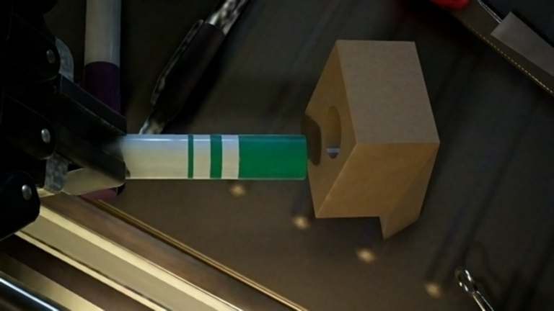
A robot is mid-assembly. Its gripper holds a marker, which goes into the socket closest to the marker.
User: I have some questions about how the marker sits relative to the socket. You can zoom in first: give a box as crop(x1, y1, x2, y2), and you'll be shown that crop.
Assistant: crop(130, 20, 360, 250)
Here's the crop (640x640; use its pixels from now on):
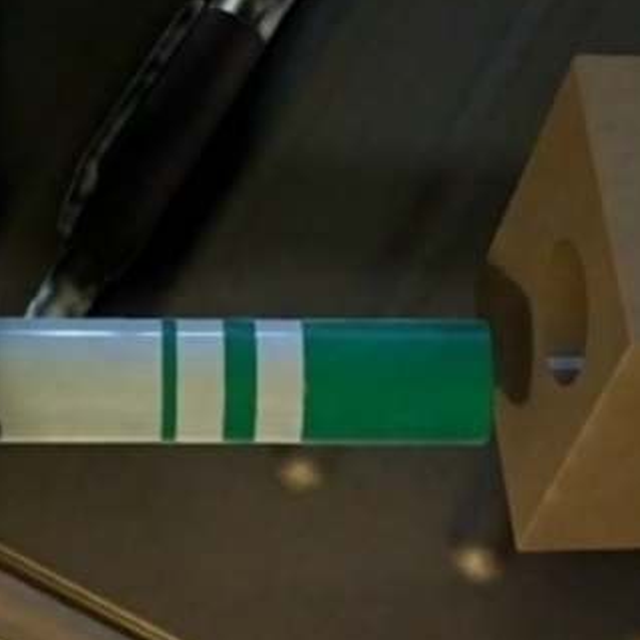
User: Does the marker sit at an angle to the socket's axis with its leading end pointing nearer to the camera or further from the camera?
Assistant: nearer
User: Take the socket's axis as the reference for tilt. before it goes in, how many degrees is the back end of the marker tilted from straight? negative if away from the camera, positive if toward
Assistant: -8°
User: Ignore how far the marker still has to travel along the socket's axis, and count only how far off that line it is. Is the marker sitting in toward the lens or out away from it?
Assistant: out
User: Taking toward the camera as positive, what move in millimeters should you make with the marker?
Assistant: 6.1 mm
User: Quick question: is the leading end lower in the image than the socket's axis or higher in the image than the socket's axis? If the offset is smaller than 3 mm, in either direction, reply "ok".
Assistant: lower
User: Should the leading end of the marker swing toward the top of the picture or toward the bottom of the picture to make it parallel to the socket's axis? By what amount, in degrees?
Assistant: up, 1°
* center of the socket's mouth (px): (564, 312)
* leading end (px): (485, 382)
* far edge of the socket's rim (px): (542, 313)
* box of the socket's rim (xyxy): [542, 238, 588, 386]
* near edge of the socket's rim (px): (588, 311)
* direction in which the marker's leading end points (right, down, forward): [0.99, 0.01, 0.11]
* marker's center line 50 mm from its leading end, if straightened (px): (57, 386)
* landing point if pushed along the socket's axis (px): (549, 381)
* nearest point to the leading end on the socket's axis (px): (500, 312)
